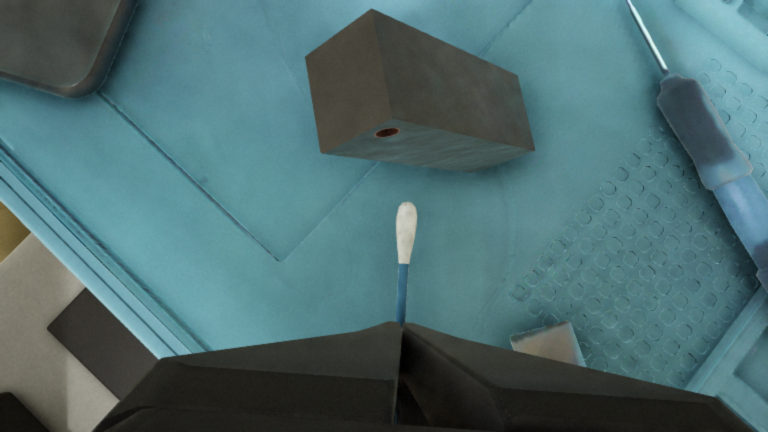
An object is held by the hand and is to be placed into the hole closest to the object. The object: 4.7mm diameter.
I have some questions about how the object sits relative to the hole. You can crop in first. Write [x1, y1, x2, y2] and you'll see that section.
[270, 60, 540, 330]
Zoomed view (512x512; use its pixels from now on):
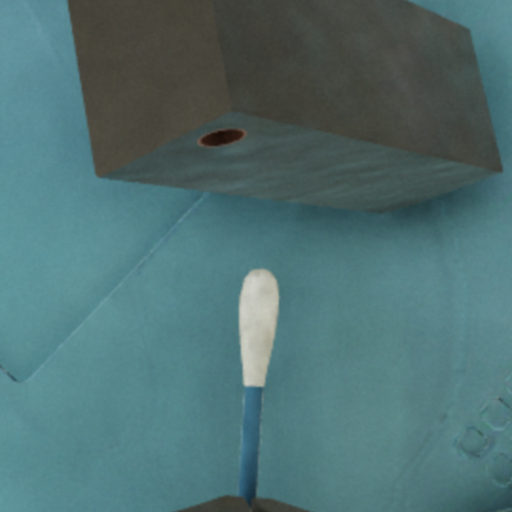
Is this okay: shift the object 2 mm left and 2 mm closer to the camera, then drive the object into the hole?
Not yet. Tilt the object's back end 14 degrees right, pivoting on its leading end. Then make that move, and slide it straight in.
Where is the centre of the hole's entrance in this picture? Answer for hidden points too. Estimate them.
(222, 137)
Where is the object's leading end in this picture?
(261, 268)
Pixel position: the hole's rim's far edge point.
(223, 144)
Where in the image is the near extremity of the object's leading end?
(260, 265)
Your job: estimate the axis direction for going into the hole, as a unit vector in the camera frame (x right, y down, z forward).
[-0.18, -0.97, 0.16]
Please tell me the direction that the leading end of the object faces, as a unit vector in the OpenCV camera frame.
[0.07, -0.98, 0.17]
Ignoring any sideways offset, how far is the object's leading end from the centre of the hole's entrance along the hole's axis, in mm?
17 mm
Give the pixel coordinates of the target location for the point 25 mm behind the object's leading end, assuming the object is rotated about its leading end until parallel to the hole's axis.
(300, 472)
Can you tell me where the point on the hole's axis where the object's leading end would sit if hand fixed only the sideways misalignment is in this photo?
(246, 268)
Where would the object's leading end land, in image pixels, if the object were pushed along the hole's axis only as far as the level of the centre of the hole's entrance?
(236, 140)
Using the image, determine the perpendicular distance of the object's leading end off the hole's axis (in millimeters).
3 mm
